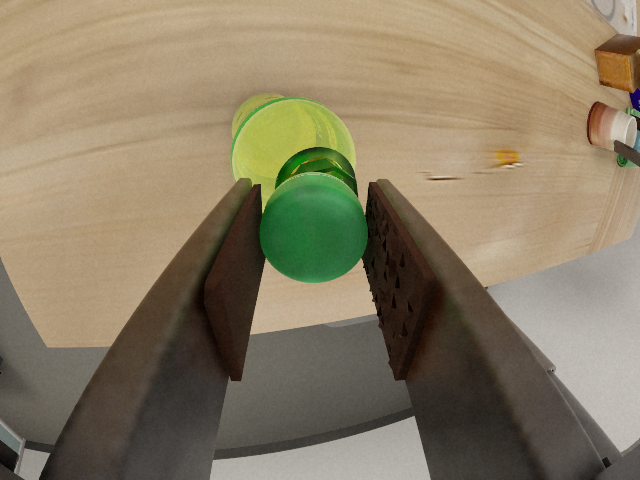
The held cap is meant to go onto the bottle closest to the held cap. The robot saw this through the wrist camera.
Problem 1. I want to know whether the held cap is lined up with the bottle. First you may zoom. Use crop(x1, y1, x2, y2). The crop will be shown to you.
crop(210, 140, 390, 320)
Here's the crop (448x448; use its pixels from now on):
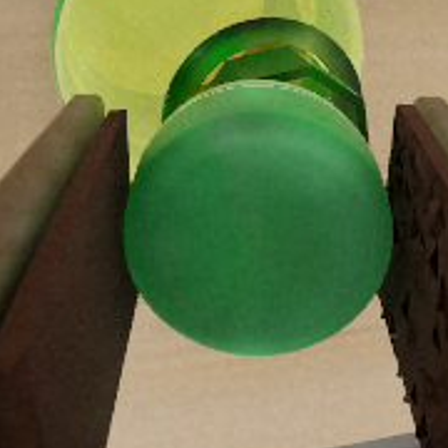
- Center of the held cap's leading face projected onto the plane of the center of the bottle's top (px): (237, 160)
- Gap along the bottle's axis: 11.2 mm
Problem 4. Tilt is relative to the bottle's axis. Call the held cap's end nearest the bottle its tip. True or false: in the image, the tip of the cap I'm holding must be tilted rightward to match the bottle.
False
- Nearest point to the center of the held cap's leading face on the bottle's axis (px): (317, 183)
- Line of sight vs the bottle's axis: 27°
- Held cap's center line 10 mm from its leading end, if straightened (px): (279, 230)
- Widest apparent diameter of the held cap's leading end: 235 px
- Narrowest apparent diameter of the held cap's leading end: 215 px
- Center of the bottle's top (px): (291, 151)
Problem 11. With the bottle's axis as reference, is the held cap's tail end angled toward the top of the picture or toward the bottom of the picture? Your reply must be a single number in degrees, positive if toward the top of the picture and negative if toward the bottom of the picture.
2
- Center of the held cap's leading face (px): (257, 193)
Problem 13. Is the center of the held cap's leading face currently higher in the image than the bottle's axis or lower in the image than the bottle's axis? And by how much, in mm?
0.4 mm lower
